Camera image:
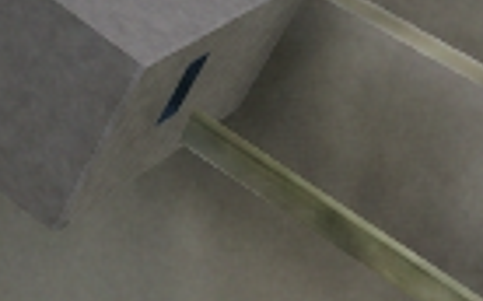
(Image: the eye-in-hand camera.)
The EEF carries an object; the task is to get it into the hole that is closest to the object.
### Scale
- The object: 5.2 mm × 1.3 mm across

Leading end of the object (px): [187, 125]
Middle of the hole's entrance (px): [182, 88]
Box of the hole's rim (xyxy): [155, 51, 210, 125]
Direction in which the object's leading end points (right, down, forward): [-0.83, -0.56, -0.05]
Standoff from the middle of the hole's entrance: 3.3 mm
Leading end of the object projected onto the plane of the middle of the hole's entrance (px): [162, 106]
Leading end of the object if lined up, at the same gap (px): [207, 107]
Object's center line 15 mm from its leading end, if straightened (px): [299, 209]
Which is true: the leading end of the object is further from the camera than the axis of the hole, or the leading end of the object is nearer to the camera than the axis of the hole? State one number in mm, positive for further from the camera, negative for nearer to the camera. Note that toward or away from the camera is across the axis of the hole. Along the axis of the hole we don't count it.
-2.4
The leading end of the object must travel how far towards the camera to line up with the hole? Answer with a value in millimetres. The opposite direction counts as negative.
-2.4
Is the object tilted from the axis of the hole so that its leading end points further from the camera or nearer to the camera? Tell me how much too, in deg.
4° nearer
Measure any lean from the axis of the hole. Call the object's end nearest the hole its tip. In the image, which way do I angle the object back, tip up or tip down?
Tip up
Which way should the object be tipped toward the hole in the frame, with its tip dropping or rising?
rising
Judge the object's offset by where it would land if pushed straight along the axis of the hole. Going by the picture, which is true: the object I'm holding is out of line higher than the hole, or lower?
lower
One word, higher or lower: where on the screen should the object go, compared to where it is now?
higher
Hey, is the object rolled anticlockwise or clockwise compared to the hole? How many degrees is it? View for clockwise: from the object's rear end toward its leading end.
Unclear from this view: somewhere between 6° clockwise and 28° anticlockwise. A closer look or another angle would help.
